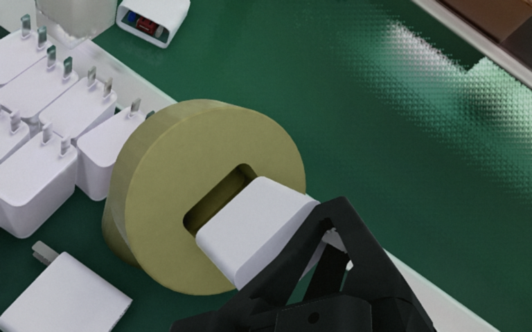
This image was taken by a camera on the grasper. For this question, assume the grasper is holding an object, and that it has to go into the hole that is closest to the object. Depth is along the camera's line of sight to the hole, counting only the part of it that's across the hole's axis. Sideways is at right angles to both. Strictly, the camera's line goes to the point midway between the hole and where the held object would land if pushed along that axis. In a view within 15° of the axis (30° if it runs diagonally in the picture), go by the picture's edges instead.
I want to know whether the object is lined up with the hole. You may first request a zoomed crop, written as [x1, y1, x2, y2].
[120, 90, 360, 330]
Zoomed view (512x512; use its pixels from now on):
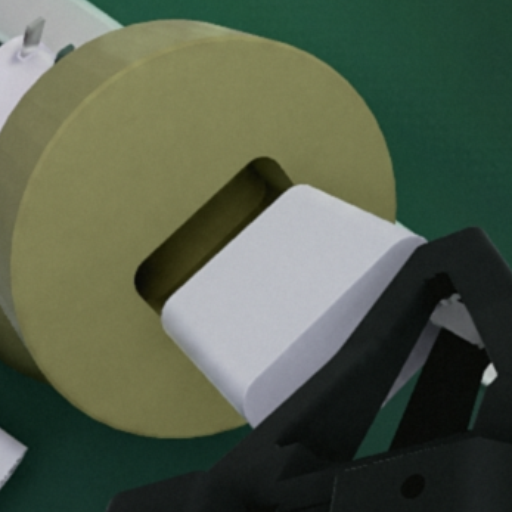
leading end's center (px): (260, 280)
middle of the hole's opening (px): (225, 245)
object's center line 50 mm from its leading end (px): (358, 352)
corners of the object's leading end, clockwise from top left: (149, 314), (304, 173), (360, 248), (215, 387)
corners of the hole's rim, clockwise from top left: (123, 278), (266, 146), (317, 215), (185, 343)
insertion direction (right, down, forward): [-0.50, -0.23, 0.83]
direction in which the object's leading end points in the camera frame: [-0.45, -0.18, 0.88]
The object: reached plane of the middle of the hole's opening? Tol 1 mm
no
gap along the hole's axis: 27.7 mm
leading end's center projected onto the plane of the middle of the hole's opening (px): (213, 245)
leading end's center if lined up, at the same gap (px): (272, 279)
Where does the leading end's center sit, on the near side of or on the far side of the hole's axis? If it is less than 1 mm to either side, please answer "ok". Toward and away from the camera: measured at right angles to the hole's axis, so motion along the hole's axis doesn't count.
near side
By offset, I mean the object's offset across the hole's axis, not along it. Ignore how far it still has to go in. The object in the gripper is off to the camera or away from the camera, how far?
To the camera, 3.0 mm.
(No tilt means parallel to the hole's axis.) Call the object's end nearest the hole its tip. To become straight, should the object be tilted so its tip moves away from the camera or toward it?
It should be tilted so its tip moves toward the camera.
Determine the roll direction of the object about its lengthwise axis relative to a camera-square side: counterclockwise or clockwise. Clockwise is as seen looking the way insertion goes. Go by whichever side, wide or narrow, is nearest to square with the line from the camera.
clockwise
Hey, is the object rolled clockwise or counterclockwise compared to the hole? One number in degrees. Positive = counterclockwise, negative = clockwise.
-1
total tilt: 5°
